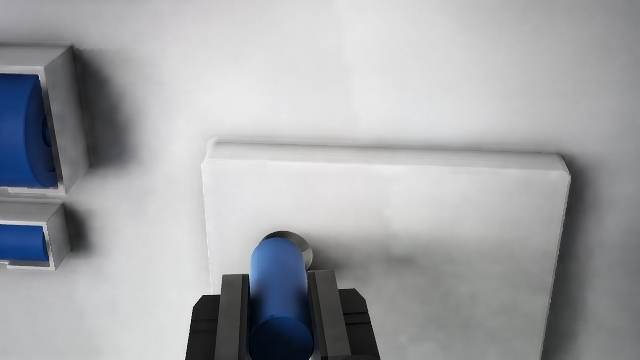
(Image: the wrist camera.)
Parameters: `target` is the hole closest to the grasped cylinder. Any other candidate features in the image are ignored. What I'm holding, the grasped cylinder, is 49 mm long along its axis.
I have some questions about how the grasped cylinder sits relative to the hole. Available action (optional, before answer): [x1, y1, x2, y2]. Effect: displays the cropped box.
[160, 140, 380, 360]
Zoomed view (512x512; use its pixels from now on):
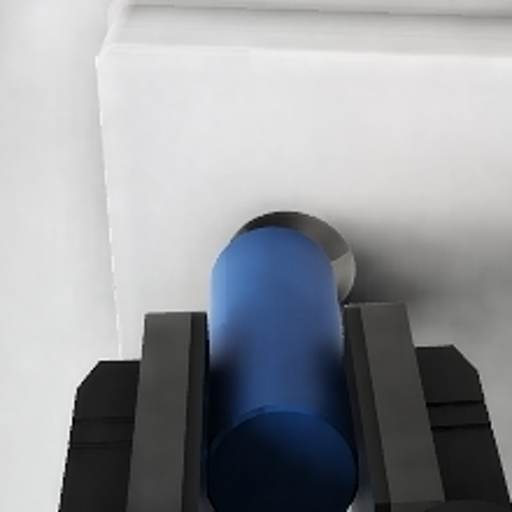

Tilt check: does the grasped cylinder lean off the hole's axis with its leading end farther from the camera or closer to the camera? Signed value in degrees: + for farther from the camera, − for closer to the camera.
11

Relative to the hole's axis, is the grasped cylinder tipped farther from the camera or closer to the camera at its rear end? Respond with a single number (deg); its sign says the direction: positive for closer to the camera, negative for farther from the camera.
11

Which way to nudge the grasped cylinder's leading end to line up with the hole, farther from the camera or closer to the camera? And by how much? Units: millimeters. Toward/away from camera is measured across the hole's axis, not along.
0.4 mm closer

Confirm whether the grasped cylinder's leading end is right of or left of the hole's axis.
Left

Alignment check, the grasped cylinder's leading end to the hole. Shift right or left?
Right

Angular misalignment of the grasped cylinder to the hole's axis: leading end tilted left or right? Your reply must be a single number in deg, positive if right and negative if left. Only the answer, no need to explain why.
-7
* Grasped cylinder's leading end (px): (272, 283)
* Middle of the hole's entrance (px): (290, 267)
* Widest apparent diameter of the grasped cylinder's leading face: 125 px
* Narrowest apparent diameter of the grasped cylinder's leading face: 114 px
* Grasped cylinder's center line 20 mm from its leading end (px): (276, 351)
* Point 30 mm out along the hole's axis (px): (258, 407)
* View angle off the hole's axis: 33°
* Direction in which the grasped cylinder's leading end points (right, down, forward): [-0.07, -0.30, 0.95]
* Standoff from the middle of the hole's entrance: 3.8 mm
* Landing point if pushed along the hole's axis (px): (276, 267)
